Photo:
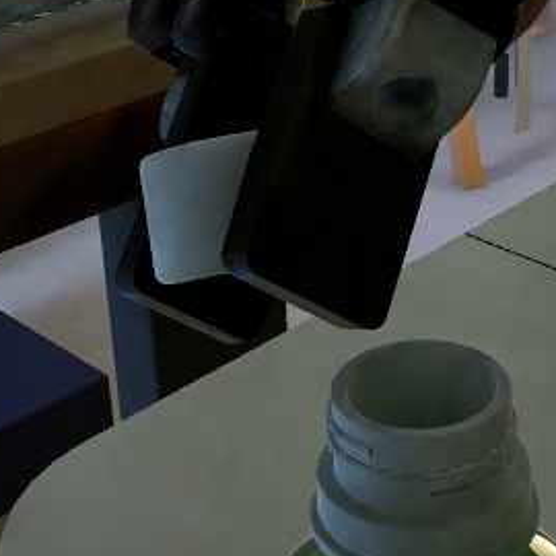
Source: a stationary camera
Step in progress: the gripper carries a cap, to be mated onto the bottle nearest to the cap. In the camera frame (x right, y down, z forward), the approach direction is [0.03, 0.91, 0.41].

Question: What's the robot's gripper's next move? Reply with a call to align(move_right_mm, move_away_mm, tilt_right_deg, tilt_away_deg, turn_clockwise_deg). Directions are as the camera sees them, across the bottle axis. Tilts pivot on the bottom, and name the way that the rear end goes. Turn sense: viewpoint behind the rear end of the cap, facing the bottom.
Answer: align(20.0, -5.4, 7, -29, 0)
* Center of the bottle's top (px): (420, 385)
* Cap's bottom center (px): (267, 267)
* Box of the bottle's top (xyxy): [330, 338, 512, 437]
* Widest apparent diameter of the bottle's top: 182 px
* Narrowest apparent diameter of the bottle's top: 98 px
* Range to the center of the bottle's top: 24.5 cm
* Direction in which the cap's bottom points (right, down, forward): [0.17, 0.98, -0.08]
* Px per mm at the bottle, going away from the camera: 4.0
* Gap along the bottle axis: 17 mm
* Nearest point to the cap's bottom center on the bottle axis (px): (417, 279)
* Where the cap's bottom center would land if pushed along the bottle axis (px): (274, 372)
